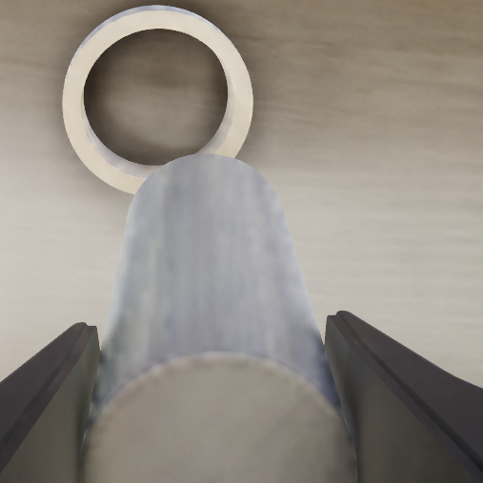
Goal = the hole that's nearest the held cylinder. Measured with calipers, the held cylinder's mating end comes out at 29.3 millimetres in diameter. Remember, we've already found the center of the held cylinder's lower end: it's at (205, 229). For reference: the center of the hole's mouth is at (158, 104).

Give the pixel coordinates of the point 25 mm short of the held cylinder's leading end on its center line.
(208, 276)
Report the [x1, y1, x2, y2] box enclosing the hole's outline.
[81, 28, 235, 179]
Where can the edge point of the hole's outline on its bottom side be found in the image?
(159, 180)
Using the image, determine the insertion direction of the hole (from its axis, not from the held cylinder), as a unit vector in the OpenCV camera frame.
[-0.12, -0.16, 0.98]
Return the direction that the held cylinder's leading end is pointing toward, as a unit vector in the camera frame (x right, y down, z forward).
[-0.05, -0.19, 0.98]
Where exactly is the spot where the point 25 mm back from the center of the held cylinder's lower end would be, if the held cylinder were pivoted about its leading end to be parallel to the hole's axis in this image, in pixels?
(219, 270)
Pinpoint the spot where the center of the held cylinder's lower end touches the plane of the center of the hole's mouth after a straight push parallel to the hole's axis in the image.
(191, 185)
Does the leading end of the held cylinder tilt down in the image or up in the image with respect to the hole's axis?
Up
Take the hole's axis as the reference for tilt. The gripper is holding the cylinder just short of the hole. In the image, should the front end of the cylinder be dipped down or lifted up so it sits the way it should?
down
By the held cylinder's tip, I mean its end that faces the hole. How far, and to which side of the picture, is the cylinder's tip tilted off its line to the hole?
4° to the right
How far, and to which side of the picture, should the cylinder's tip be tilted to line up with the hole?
4° to the left
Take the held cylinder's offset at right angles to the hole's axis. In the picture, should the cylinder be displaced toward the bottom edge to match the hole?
No
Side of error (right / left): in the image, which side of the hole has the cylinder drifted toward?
Right
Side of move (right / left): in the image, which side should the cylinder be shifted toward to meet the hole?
Left
